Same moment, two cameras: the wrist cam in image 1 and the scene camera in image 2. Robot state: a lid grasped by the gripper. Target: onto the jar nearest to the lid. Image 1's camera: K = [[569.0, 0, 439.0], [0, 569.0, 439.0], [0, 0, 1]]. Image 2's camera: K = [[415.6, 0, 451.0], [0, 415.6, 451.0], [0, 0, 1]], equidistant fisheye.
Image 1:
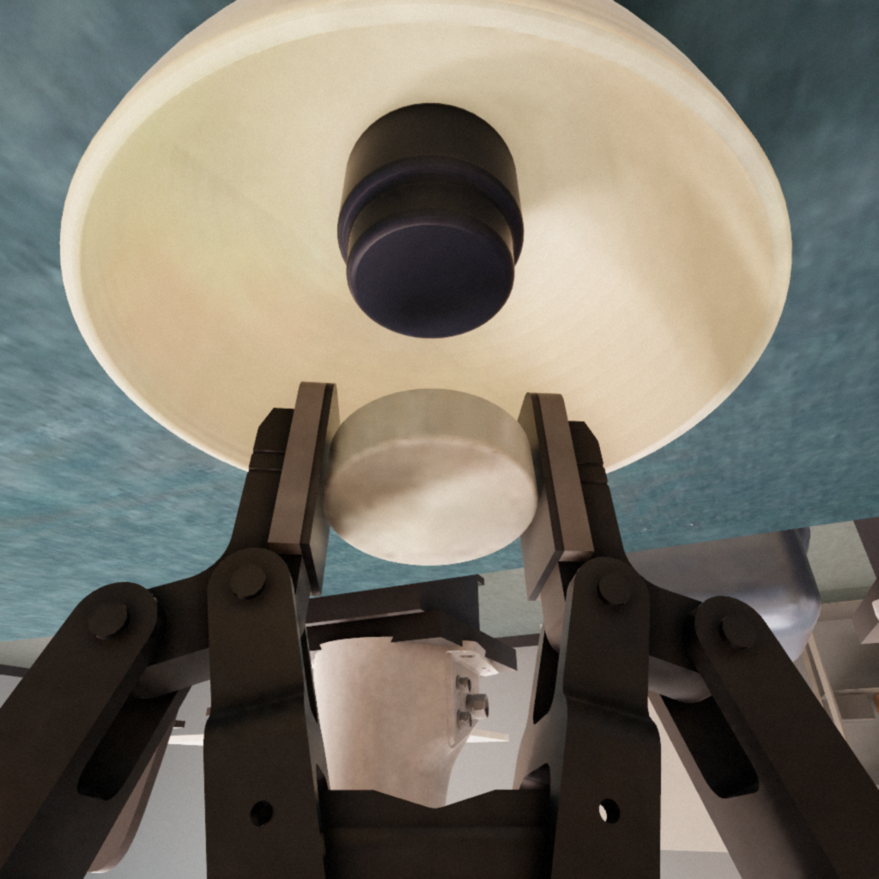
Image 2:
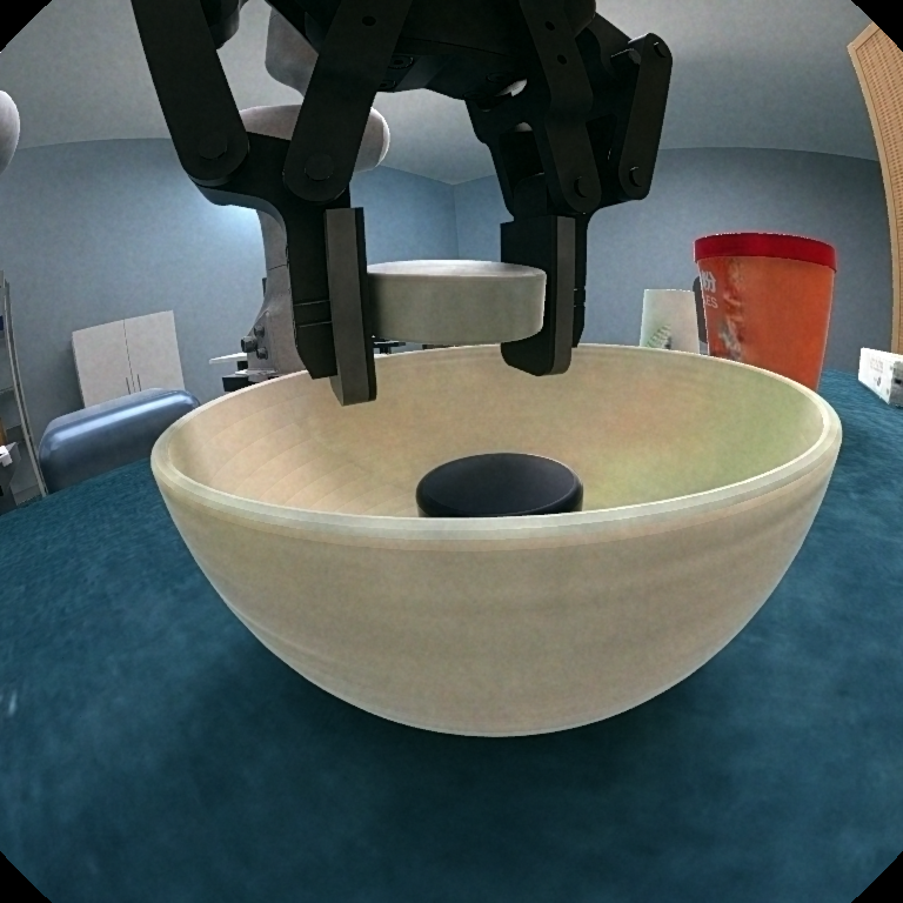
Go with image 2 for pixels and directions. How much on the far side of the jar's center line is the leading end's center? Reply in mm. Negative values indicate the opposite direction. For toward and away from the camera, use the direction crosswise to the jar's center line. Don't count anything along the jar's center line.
14.5
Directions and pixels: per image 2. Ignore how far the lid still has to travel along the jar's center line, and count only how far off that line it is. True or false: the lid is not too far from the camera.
False
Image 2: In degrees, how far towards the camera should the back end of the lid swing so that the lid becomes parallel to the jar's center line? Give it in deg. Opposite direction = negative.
-11
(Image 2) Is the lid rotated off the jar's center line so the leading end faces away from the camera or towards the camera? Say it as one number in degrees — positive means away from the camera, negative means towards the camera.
11
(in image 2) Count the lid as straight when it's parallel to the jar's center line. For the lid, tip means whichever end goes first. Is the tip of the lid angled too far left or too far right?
Too far left
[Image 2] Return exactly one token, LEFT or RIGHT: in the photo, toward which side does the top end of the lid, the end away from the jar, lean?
RIGHT
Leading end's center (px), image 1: [430, 460]
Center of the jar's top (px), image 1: [430, 287]
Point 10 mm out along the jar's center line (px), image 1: [430, 324]
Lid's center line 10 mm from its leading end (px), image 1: [430, 500]
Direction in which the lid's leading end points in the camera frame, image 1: [-0.02, -0.73, 0.68]
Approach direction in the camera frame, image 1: [-0.01, -0.86, 0.51]
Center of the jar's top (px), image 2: [498, 478]
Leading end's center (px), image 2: [450, 321]
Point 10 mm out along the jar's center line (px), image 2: [497, 431]
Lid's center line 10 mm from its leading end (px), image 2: [450, 276]
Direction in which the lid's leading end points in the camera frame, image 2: [-0.01, 0.86, 0.50]
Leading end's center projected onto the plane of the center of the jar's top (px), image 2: [460, 456]
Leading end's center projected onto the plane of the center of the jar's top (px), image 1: [430, 340]
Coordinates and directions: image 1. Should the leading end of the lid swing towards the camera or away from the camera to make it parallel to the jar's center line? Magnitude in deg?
12° towards
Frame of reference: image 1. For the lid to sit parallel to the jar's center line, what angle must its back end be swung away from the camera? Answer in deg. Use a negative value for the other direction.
12
